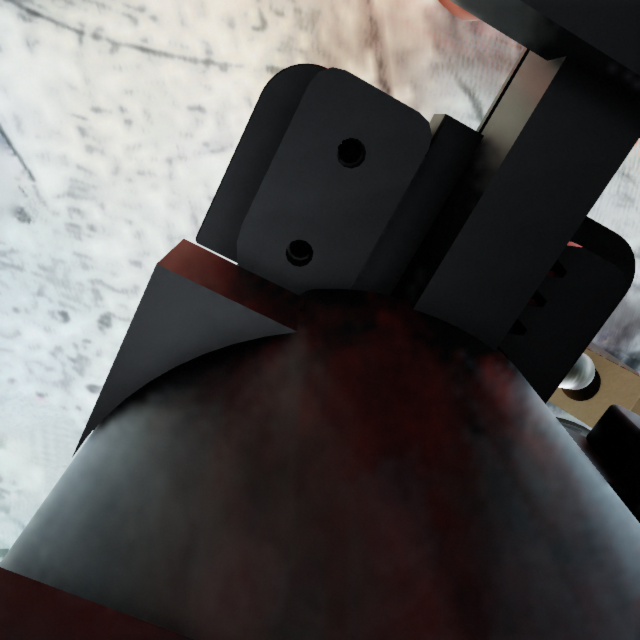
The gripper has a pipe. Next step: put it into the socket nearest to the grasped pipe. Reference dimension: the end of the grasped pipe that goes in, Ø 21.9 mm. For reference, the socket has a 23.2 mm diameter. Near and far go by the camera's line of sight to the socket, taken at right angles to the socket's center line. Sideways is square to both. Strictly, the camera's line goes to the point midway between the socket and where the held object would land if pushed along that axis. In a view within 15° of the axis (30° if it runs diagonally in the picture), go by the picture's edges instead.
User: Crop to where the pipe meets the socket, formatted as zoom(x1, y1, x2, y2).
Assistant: zoom(530, 320, 640, 430)
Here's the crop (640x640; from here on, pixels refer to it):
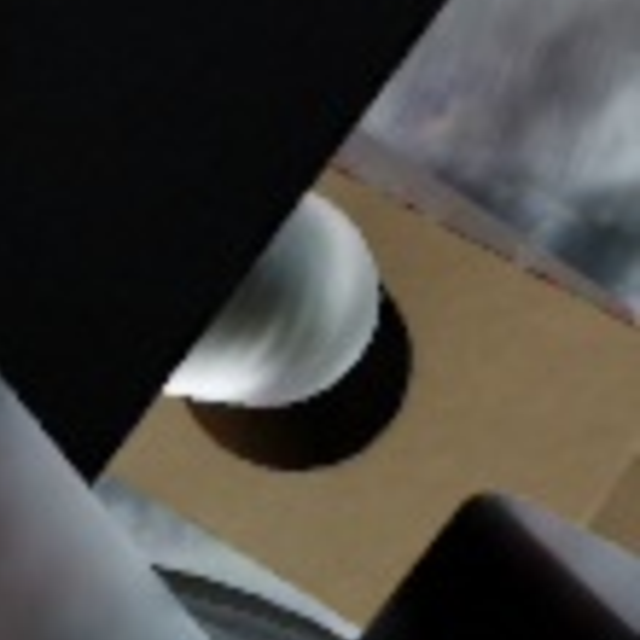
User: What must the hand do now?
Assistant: Tilt the pipe's rear end 4° up in the image and 6° farther from the camera, pivoting on its leading end. Shift the pipe 4.4 mm down in the image and 2.8 mm farther from the camera. Then slide it straight in.
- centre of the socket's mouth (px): [290, 357]
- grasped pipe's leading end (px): [259, 293]
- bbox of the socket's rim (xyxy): [175, 247, 411, 470]
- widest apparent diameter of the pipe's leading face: 239 px
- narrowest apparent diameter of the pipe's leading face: 222 px
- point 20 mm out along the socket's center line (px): [218, 324]
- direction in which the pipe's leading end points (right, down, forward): [0.64, 0.14, 0.76]
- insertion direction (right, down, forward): [0.67, 0.24, 0.70]
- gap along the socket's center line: 21.9 mm
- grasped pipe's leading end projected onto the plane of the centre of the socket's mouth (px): [337, 332]
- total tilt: 7°
